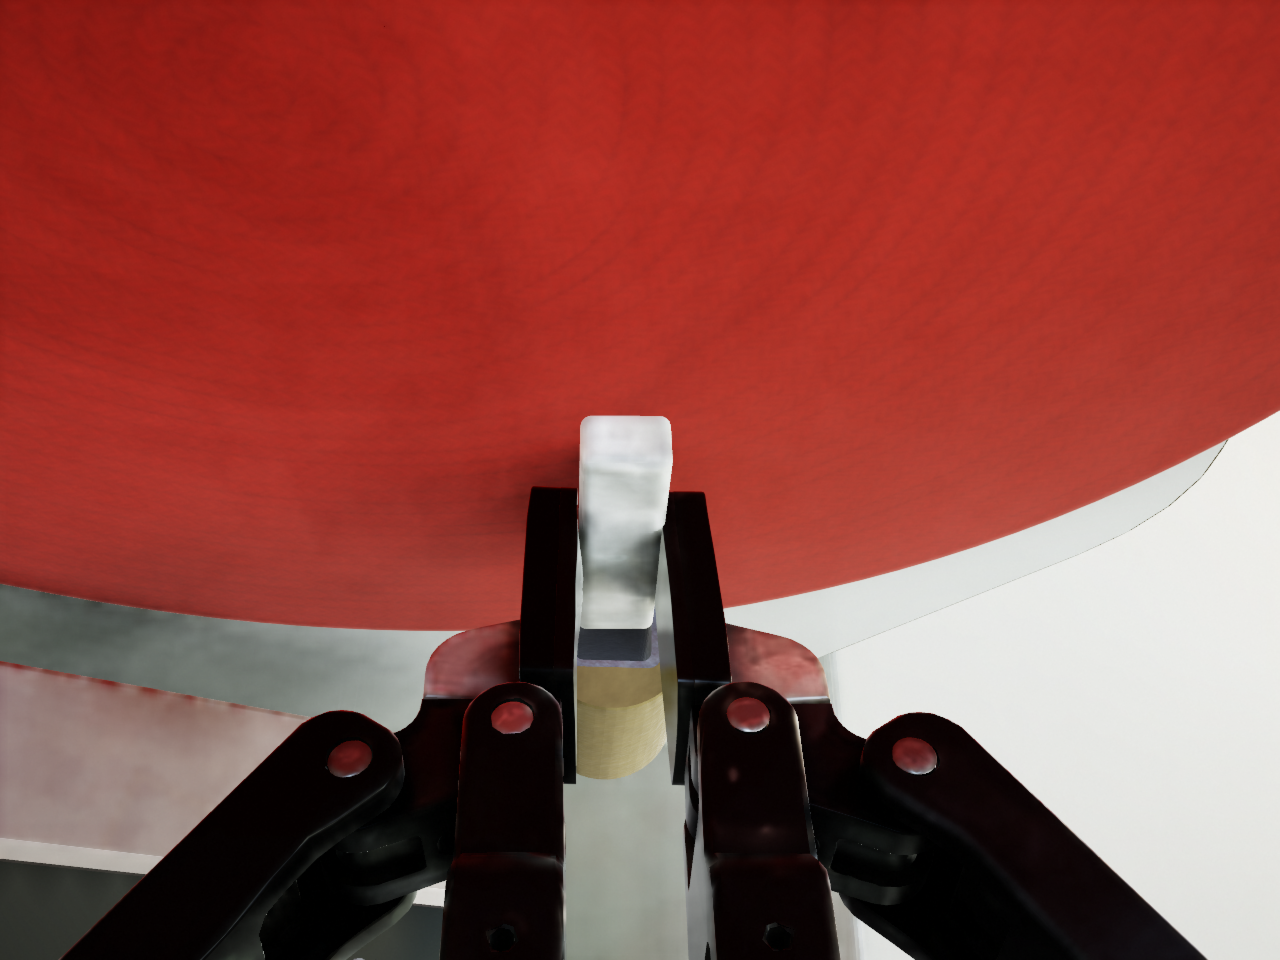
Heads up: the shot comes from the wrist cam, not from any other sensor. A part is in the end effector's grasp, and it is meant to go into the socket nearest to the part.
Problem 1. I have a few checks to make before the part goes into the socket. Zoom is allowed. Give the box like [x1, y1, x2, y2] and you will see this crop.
[440, 420, 760, 740]
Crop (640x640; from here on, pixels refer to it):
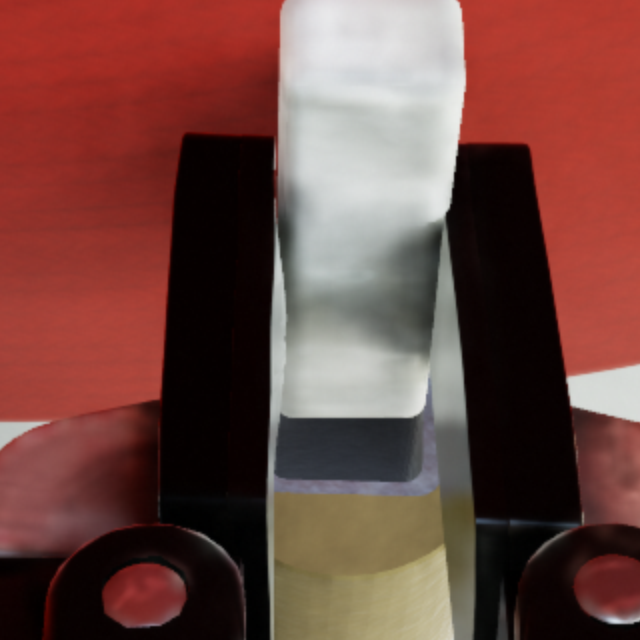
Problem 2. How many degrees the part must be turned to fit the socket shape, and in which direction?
2° clockwise
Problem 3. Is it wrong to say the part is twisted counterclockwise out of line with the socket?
No
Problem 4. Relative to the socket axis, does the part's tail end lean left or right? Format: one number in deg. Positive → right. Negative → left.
-1
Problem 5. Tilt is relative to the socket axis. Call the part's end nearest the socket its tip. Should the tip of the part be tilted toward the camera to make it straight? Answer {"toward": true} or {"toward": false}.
{"toward": false}
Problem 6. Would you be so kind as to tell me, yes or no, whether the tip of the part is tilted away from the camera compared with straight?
No
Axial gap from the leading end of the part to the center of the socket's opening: 18.6 mm
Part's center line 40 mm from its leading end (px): (368, 99)
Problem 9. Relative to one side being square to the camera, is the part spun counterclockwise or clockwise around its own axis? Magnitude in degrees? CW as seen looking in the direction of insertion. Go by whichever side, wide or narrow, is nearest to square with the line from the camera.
Counterclockwise, 5 degrees
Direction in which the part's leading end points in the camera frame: [-0.05, 0.55, 0.83]
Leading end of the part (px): (349, 377)
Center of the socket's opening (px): (346, 427)
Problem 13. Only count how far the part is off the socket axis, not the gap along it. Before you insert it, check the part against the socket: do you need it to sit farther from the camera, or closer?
Farther
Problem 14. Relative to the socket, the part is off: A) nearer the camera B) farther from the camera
A
